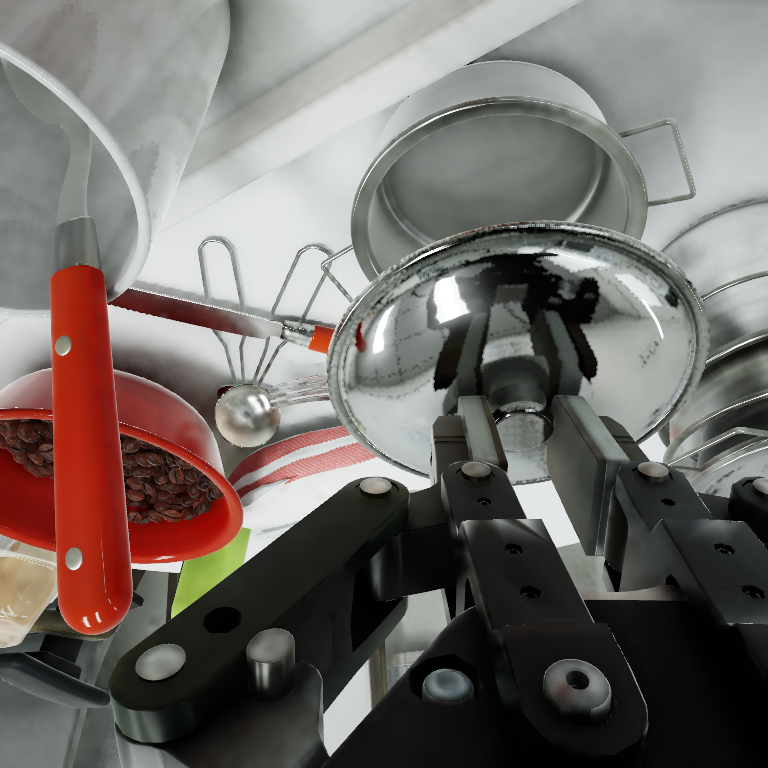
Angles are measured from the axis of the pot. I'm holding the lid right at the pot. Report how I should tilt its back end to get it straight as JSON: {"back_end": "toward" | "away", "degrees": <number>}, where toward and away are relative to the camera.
{"back_end": "away", "degrees": 4}
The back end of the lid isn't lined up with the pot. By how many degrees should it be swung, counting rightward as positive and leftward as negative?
-3°
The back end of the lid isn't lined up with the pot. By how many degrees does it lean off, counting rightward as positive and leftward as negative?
+3°
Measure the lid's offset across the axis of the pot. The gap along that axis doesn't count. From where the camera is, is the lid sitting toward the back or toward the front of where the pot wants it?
front
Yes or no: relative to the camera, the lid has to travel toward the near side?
No
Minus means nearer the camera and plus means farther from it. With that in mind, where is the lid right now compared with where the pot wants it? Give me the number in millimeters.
-15 mm
